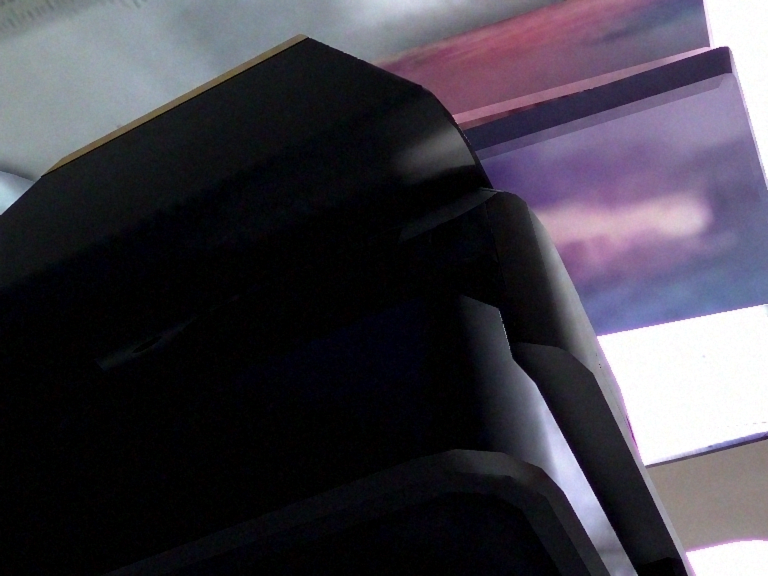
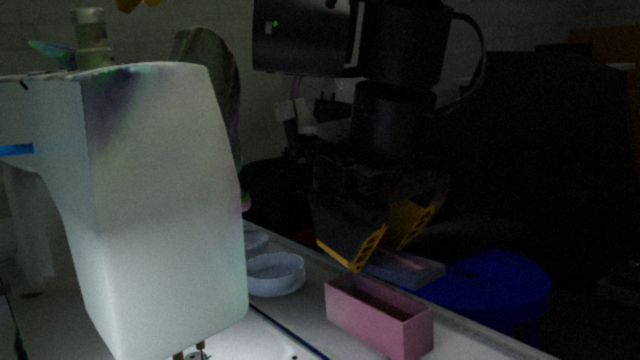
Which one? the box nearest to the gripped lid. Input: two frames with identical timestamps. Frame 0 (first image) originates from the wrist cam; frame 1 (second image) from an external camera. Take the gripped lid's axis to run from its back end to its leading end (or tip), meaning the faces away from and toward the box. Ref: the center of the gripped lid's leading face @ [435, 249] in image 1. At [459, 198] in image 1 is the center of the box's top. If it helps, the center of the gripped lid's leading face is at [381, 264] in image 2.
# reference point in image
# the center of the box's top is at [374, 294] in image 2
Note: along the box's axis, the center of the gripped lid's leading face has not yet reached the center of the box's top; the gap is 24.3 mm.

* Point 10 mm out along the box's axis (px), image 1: [451, 230]
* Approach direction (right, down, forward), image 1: [0.21, -0.65, 0.73]
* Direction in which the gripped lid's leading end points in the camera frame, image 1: [0.22, -0.65, 0.73]
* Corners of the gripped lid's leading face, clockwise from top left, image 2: [324, 257], [354, 244], [446, 273], [415, 291]
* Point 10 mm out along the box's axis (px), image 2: [374, 283]
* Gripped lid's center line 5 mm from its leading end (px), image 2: [380, 259]
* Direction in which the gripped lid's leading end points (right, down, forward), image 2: [0.08, 0.97, 0.24]
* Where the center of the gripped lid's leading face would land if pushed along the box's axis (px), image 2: [382, 292]
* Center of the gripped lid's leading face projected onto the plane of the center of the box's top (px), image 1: [457, 166]
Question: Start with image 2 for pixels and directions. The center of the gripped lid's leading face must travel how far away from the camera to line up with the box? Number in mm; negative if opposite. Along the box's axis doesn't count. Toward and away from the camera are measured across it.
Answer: -3
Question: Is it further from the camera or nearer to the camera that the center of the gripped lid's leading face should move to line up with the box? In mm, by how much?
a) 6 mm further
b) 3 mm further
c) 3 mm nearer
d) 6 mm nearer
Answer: c
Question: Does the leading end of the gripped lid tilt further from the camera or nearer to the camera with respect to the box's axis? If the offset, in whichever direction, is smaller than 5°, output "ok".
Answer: ok
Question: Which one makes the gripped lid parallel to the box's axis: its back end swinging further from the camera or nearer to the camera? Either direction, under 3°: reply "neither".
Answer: neither
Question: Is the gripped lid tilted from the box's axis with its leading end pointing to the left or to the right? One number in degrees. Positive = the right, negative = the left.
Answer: 1
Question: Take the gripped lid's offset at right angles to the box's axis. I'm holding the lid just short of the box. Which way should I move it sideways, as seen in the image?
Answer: Left.
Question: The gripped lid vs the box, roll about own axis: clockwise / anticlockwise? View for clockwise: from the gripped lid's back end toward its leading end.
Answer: Anticlockwise
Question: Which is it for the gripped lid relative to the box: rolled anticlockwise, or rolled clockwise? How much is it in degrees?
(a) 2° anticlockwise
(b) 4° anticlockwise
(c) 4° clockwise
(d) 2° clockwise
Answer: b
